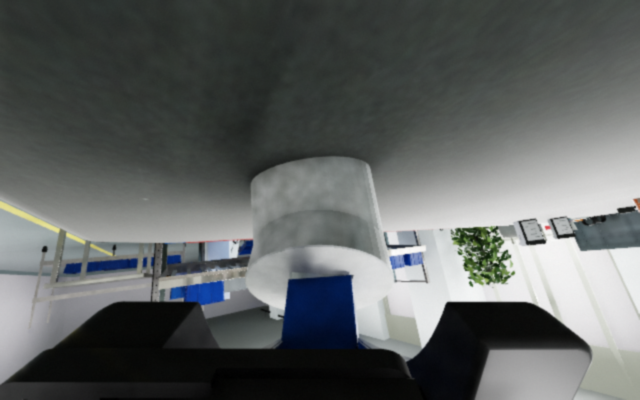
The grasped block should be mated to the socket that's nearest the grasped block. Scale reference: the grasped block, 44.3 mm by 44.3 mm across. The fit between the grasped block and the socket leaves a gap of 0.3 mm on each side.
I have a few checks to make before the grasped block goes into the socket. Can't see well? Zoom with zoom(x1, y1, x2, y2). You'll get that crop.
zoom(260, 260, 390, 390)
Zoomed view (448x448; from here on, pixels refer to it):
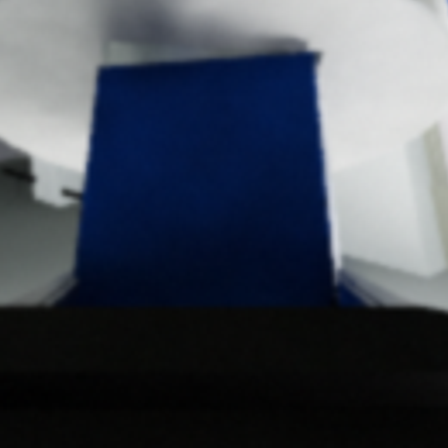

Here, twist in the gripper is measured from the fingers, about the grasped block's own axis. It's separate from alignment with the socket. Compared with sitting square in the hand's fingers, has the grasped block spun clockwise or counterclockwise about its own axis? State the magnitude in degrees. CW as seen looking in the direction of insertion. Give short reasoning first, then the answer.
Across its leading end, its midline runs from [123, 111] to [322, 99]
Square in the fingers, that would run from [120, 104] to [321, 107]
So it's rolled about 10° counterclockwise
Answer: 10° counterclockwise

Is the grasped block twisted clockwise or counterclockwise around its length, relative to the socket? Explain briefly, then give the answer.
Across its leading end, its midline runs from [123, 111] to [322, 99]
Matched to the socket, that would run from [120, 101] to [320, 110]
So it's rolled about 14° counterclockwise
Answer: counterclockwise

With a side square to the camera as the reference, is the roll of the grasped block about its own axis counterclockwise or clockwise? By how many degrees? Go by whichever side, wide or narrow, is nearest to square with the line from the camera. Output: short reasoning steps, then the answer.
Across its leading end, its midline runs from [123, 111] to [322, 99]
Square to the camera, that would run from [120, 104] to [321, 106]
So it's rolled about 9° counterclockwise
Answer: 9° counterclockwise

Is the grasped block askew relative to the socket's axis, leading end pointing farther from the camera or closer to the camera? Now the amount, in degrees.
1° closer

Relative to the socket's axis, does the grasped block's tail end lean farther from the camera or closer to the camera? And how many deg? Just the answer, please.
1° farther

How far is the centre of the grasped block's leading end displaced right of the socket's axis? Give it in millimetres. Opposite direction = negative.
3.5

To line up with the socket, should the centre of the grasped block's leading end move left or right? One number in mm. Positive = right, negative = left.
-3.5

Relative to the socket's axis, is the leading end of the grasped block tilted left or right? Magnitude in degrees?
0°

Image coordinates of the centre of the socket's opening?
[205, 96]

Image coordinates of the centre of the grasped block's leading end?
[221, 105]

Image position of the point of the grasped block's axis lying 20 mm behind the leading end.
[221, 204]

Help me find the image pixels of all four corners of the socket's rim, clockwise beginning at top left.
[101, 42], [323, 51], [290, 141], [104, 134]

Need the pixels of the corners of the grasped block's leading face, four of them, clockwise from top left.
[96, 66], [314, 50], [328, 139], [145, 149]

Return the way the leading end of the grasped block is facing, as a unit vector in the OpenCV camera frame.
[0.01, -0.70, 0.72]

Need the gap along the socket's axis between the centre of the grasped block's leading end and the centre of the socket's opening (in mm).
1.8

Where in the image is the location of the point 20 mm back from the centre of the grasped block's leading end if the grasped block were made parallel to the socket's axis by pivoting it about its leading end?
[221, 203]

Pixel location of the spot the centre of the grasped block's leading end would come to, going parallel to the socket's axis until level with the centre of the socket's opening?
[220, 97]
